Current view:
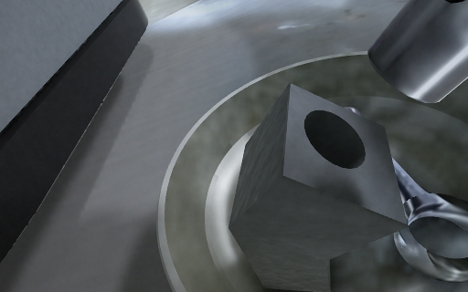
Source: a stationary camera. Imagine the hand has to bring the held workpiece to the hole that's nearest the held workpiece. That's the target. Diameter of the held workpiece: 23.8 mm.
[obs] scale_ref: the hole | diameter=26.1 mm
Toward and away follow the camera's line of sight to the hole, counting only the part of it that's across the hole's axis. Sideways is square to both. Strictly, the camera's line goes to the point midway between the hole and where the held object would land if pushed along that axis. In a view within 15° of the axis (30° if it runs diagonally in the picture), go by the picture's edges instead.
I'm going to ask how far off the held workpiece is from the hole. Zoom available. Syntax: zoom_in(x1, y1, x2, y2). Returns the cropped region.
zoom_in(238, 0, 468, 230)
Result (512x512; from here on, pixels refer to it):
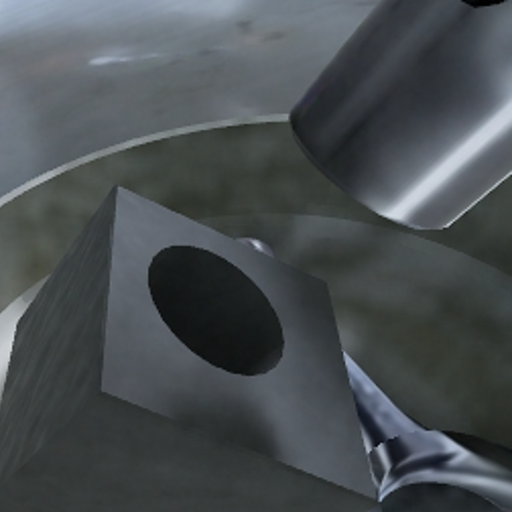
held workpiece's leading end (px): [363, 169]
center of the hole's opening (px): [217, 306]
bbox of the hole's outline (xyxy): [147, 245, 284, 376]
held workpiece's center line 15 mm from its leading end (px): [467, 63]
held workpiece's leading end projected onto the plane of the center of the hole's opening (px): [215, 304]
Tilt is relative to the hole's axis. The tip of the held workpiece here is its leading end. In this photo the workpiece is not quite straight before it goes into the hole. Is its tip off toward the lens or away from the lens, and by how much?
Toward the lens, 3.1°
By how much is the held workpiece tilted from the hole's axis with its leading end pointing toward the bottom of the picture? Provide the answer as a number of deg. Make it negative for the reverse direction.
3.1
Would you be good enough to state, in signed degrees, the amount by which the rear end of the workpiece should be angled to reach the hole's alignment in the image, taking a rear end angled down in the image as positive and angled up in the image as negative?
+3.1°
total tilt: 4.3°
